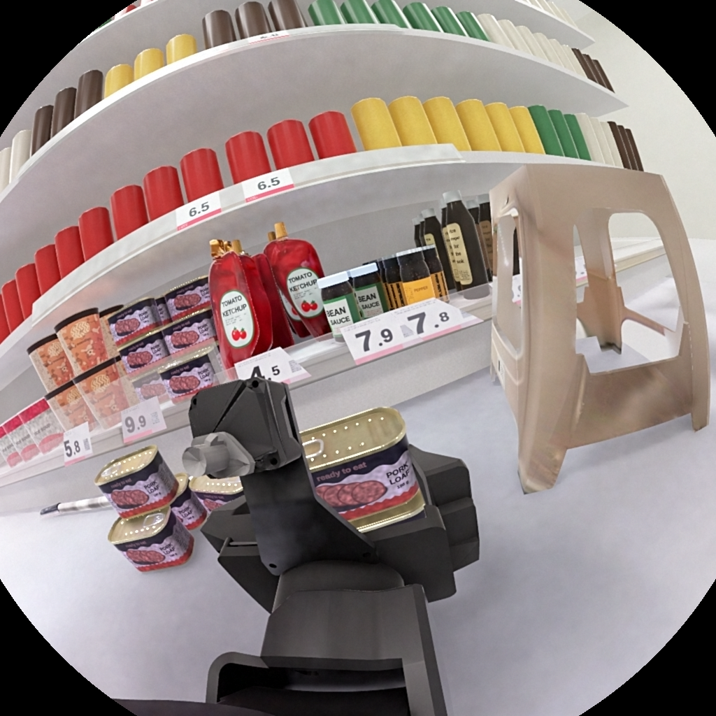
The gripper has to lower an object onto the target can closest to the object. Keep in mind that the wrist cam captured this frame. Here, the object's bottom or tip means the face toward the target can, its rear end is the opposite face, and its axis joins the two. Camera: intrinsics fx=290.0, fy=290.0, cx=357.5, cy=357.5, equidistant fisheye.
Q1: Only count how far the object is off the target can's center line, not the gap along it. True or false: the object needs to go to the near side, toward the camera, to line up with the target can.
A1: True
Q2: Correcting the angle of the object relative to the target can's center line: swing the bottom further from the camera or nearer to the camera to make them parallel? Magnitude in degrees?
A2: 2° further
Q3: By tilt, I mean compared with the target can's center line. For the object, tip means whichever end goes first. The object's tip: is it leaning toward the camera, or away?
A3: toward
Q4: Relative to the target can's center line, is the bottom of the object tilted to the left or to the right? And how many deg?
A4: 1° right
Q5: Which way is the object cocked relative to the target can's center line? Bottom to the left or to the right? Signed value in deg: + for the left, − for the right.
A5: -1
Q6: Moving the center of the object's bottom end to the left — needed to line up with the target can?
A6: no
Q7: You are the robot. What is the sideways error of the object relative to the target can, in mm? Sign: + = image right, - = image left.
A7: -2.6 mm
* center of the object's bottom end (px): (360, 496)
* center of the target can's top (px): (365, 501)
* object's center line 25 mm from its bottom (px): (350, 474)
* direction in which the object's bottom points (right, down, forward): [0.30, 0.92, 0.26]
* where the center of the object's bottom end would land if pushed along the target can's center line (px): (360, 497)
